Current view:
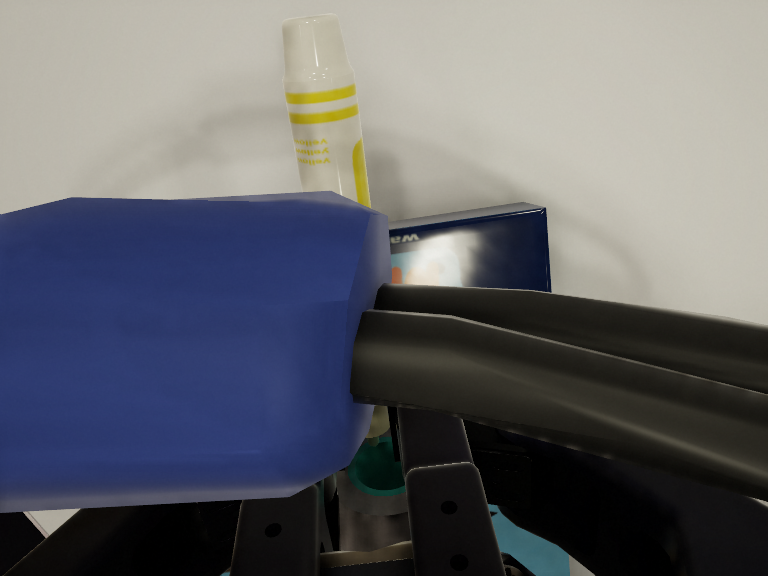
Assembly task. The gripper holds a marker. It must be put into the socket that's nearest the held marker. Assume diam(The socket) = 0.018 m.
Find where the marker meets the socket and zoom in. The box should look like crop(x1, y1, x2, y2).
crop(290, 350, 460, 520)
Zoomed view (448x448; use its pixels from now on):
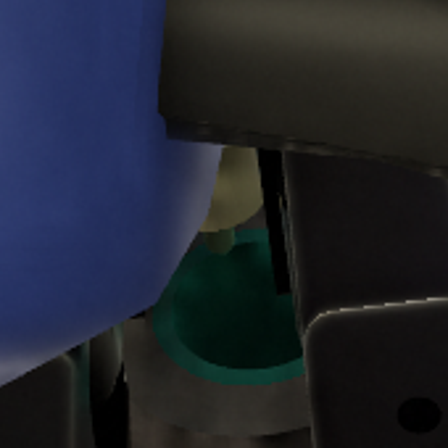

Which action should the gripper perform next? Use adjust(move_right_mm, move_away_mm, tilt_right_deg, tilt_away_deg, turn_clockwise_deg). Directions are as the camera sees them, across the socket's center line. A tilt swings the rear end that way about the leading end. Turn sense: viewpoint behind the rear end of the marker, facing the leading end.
adjust(2.9, -8.3, 0, -1, 0)
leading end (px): (221, 250)
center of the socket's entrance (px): (256, 302)
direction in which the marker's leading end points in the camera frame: [0.11, 0.88, 0.45]

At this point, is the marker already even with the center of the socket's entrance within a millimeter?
yes
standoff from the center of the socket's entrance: 0.1 mm
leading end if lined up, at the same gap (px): (256, 301)
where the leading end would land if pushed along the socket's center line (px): (221, 251)
